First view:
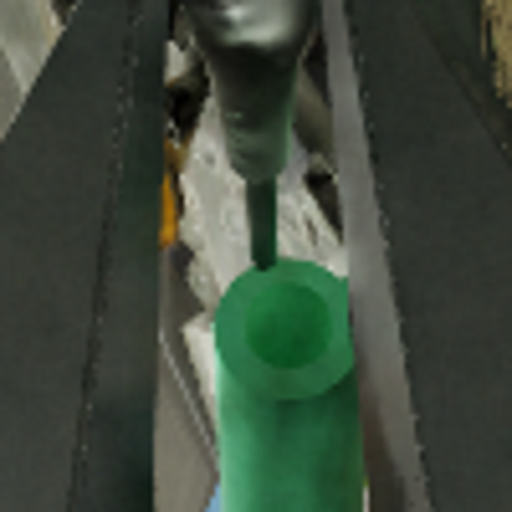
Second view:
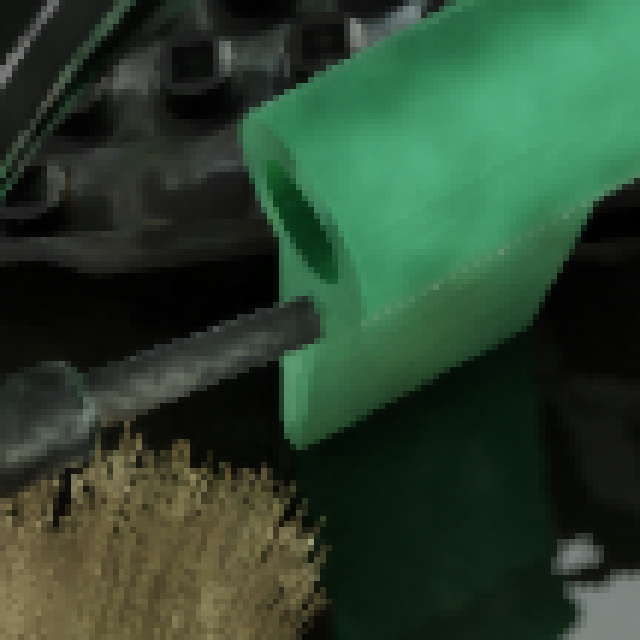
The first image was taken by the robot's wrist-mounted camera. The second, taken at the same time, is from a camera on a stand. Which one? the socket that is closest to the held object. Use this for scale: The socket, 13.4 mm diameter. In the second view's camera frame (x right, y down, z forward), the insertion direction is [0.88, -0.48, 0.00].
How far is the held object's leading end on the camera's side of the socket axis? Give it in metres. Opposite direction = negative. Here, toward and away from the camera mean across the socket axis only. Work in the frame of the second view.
0.0026
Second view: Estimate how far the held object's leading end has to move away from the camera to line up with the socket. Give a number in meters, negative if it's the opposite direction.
0.0026
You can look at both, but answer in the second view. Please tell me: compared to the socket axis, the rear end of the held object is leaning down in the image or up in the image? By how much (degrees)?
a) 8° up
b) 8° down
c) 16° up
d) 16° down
a
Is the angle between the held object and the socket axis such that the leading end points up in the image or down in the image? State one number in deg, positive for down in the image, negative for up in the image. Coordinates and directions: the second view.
8
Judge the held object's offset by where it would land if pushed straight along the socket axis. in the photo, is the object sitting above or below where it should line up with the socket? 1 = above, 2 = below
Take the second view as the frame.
2
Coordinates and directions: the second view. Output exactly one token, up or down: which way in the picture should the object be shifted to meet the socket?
up
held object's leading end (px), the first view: [264, 256]
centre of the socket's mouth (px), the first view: [287, 324]
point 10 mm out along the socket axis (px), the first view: [286, 271]
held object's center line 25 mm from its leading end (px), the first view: [257, 143]
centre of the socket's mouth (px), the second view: [300, 222]
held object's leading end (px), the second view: [313, 317]
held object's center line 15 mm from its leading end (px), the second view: [158, 376]
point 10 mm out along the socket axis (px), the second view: [205, 274]
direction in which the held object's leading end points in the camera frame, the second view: [0.93, -0.36, 0.01]
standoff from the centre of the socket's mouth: 0.0038 m
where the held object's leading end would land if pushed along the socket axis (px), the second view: [349, 297]
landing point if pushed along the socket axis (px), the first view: [265, 275]
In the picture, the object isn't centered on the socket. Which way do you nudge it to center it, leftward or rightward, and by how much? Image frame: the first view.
Rightward, 3.2 mm
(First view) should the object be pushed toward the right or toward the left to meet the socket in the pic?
toward the right
